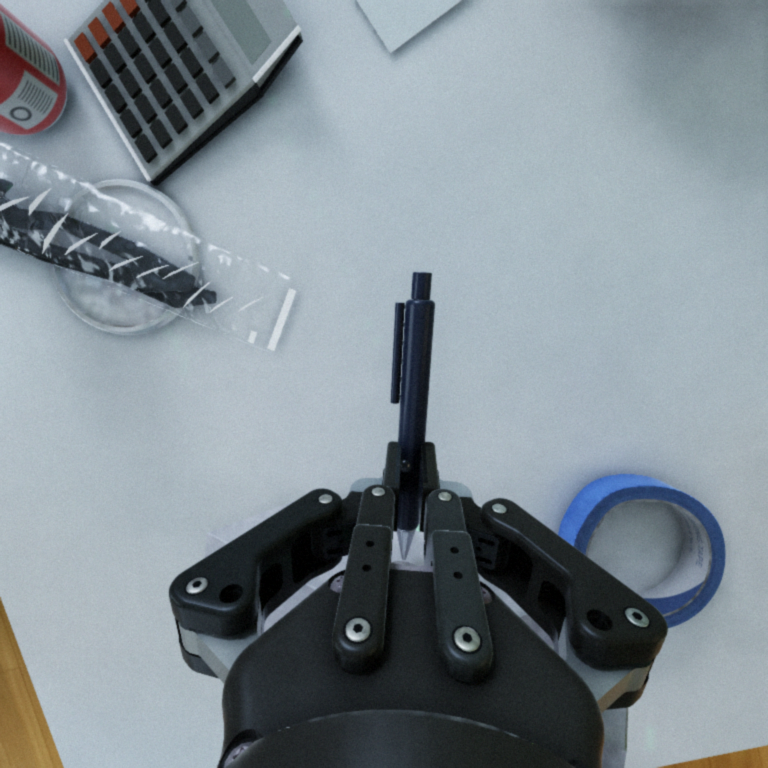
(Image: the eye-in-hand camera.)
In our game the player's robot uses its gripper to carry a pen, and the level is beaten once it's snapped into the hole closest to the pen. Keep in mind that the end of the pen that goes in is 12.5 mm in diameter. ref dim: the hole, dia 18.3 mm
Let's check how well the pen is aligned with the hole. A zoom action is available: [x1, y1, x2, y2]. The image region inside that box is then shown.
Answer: [330, 480, 480, 630]
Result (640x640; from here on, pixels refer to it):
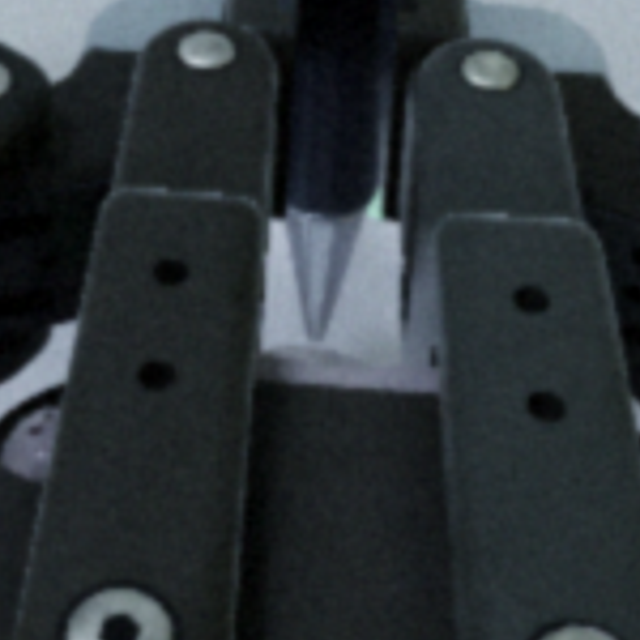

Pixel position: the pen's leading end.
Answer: (315, 338)

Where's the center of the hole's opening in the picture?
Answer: (314, 387)

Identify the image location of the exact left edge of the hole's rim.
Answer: (235, 374)

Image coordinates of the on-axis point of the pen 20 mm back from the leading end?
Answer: (325, 186)

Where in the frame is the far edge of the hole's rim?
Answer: (318, 347)

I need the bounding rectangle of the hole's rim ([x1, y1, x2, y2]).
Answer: [236, 345, 393, 432]

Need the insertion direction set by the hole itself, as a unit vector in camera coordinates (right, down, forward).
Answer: [-0.10, 0.99, 0.08]

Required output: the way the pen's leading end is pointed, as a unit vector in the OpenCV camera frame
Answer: [-0.04, 0.97, 0.25]

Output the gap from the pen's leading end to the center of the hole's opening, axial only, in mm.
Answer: 4.3

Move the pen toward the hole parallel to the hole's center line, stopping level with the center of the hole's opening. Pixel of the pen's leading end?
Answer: (311, 373)

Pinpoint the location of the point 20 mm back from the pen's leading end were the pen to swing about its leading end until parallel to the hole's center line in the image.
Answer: (333, 173)

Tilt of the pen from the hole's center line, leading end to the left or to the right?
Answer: Right

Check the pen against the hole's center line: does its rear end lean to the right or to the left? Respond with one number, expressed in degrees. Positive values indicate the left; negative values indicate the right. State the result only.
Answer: 2.3

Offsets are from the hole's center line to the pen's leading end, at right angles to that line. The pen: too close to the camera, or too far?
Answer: Too far

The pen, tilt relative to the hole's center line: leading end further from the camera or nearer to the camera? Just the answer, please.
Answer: Further

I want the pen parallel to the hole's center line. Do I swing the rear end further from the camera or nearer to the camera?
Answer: Further
